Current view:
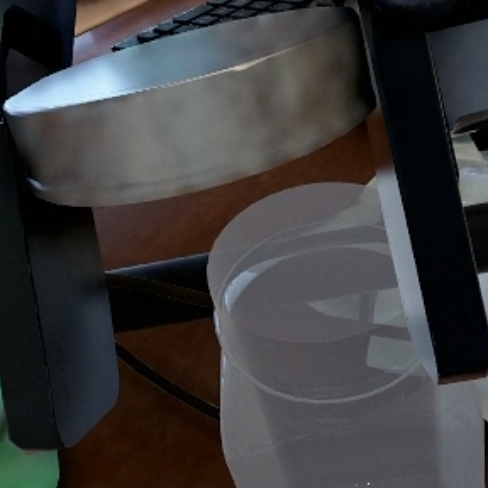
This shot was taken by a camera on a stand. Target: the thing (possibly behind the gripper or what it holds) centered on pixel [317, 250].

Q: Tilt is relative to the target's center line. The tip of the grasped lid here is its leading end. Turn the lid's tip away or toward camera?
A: away

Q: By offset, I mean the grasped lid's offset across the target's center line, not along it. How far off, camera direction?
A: 4.4 mm too close to the camera.

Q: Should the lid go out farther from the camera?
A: Yes
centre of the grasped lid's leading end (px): x=205, y=130
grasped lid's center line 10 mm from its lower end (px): x=185, y=54
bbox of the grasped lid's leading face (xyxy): [29, 77, 381, 209]
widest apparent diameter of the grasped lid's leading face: 362 px
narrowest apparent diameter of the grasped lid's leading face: 93 px
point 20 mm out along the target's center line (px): x=301, y=146
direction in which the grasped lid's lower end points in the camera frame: [0.23, 0.92, 0.32]

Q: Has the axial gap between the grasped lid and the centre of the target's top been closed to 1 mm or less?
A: no
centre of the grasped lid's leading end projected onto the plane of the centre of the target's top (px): x=245, y=285
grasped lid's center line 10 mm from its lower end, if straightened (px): x=187, y=59
